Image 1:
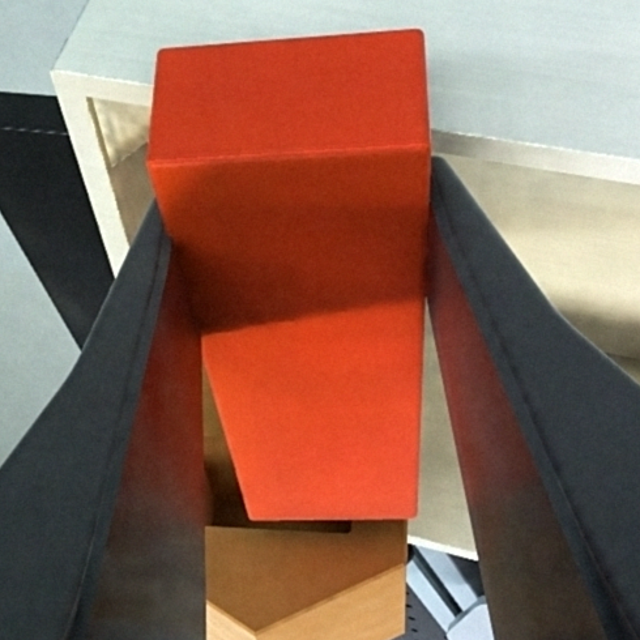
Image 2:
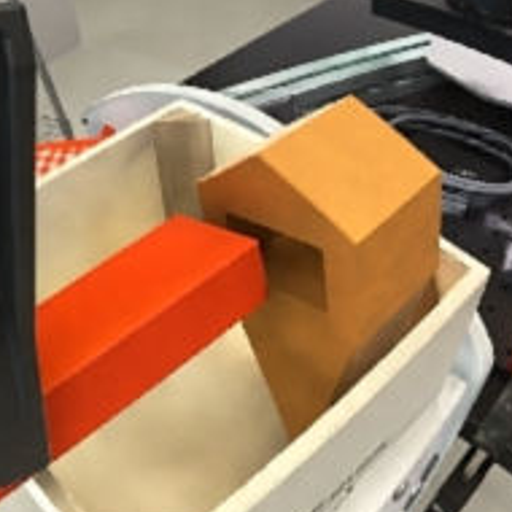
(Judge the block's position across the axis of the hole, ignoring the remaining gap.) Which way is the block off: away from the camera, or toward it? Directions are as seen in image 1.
toward
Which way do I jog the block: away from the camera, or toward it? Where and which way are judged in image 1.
away
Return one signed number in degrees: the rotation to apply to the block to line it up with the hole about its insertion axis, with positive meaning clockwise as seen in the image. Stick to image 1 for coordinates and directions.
4
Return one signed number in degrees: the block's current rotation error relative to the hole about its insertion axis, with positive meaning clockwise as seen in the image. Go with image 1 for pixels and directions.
-4
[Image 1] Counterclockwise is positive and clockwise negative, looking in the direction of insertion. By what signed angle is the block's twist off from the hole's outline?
+4°
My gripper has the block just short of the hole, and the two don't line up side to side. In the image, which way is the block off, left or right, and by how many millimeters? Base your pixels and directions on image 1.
Right, 10.7 mm
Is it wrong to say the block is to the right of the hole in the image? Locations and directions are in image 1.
No
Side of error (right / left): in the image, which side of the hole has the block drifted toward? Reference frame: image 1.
Right
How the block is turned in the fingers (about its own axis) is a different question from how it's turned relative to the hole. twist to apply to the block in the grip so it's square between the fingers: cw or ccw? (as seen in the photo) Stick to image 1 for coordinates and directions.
ccw
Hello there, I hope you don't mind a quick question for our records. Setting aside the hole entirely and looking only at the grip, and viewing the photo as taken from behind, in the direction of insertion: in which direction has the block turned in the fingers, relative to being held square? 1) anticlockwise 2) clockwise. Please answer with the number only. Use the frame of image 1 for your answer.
2
